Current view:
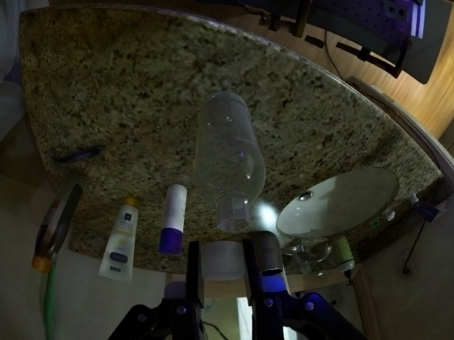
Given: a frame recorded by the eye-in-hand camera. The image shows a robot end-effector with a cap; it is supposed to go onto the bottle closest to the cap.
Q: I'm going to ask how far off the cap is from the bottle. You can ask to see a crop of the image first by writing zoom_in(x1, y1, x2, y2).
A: zoom_in(160, 200, 270, 310)
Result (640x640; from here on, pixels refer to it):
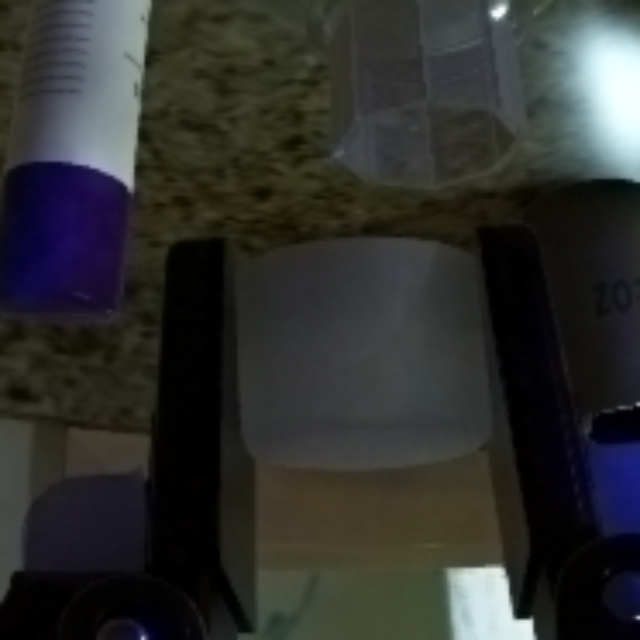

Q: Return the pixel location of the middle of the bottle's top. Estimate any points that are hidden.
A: [431, 147]

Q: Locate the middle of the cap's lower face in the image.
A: [358, 282]

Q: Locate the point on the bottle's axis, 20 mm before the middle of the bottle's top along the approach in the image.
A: [447, 308]

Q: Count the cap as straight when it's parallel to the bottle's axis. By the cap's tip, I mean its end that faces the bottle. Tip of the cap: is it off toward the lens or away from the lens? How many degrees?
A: Toward the lens, 2°

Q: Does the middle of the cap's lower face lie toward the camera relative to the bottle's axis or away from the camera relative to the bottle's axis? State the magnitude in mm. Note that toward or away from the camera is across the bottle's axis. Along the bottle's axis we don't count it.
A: Away, 1.9 mm

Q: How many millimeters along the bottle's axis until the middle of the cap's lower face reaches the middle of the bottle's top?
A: 15.4 mm

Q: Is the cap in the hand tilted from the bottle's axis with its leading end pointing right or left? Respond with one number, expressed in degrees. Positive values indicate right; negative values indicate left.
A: 0

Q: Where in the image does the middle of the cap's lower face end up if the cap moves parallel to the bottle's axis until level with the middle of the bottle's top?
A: [351, 160]

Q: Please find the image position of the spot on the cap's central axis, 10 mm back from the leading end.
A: [363, 368]

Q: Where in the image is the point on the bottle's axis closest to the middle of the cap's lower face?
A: [443, 269]
